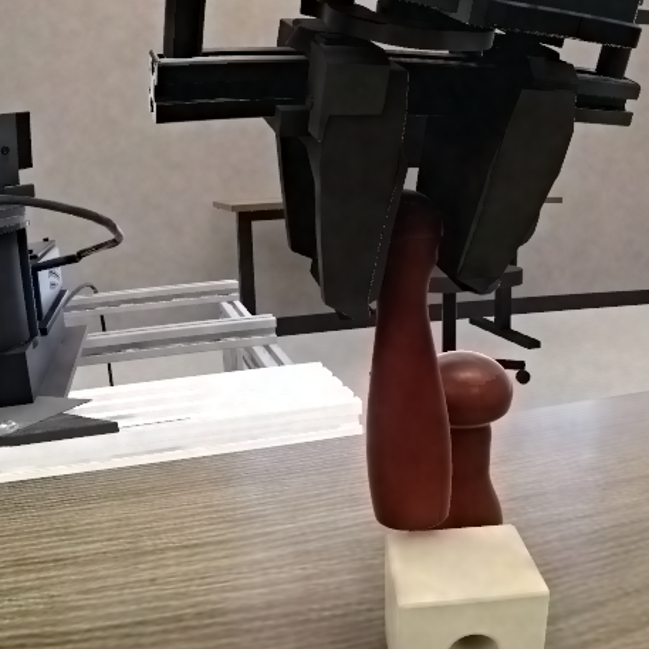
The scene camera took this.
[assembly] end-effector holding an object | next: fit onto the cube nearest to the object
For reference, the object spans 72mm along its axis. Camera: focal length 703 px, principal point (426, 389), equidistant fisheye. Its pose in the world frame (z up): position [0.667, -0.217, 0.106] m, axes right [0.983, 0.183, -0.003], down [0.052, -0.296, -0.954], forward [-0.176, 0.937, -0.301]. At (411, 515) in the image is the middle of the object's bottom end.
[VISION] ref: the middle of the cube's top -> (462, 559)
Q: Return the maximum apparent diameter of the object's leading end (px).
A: 75

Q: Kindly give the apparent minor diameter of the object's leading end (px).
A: 32

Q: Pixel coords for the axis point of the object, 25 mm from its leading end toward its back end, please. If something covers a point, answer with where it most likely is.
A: (406, 411)

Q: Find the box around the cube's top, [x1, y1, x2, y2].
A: [384, 521, 551, 604]

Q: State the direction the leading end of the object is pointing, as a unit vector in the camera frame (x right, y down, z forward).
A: [0.04, 0.96, 0.27]

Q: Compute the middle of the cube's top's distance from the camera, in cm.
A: 14.7 cm

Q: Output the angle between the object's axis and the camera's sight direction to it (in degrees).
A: 64

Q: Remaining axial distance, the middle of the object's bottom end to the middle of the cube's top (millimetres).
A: 1.2 mm

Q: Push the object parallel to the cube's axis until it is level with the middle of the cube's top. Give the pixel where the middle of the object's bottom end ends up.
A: (411, 520)

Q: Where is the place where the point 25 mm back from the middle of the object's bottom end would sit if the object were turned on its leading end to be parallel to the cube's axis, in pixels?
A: (410, 412)

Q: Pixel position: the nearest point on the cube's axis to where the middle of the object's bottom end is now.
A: (462, 554)

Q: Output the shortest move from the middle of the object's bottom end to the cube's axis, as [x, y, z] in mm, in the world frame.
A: [13.7, -14.8, 0.0]

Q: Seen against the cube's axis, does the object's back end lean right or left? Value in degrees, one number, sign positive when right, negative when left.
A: -2

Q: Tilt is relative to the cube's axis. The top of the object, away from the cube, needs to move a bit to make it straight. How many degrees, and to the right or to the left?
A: 2° to the right

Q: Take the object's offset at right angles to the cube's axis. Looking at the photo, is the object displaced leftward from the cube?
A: Yes

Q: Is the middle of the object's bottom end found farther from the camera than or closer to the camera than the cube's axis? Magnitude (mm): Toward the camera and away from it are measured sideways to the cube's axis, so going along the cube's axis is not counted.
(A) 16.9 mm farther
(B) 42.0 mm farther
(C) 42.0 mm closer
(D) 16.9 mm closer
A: A

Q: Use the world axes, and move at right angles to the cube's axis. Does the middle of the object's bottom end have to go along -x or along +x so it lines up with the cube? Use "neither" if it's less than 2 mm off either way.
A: +x

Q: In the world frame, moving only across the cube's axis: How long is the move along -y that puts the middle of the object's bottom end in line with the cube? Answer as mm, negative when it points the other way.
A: +14.8

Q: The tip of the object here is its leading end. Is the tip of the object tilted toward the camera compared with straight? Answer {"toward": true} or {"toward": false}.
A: {"toward": true}

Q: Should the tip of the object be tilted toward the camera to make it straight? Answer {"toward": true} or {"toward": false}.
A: {"toward": false}

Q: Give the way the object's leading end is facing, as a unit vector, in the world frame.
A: [0.04, -0.03, -1.00]

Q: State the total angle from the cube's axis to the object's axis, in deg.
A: 3
